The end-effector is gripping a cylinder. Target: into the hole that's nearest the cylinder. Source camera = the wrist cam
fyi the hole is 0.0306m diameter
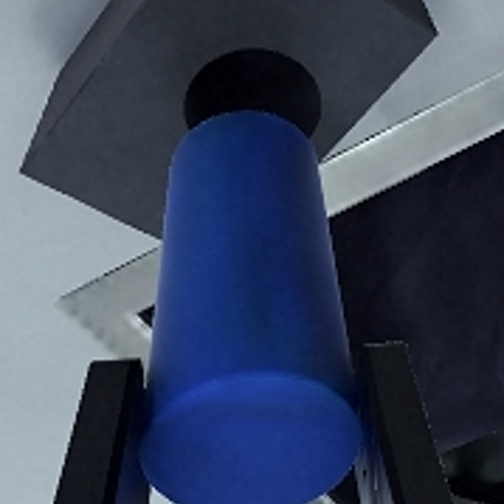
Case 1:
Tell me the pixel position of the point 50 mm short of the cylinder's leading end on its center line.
(251, 381)

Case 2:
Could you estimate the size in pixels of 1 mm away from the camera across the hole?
3.8

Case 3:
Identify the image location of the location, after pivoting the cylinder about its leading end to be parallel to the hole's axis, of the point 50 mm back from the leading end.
(244, 389)

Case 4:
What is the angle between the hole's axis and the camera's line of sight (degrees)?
33.6°

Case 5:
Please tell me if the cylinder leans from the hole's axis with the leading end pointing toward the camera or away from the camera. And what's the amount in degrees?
away, 1.9°

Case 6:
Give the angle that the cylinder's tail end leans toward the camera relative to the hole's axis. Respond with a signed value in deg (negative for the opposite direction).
+1.9

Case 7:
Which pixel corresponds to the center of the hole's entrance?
(253, 109)

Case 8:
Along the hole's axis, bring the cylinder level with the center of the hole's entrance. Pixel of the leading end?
(244, 118)

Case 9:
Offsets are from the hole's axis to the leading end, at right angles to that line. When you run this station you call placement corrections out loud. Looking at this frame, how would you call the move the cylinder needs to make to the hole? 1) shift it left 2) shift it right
2

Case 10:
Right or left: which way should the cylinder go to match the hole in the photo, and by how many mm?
Right, 1.9 mm

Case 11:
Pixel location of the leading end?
(244, 172)

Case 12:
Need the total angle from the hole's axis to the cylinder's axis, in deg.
2.2°
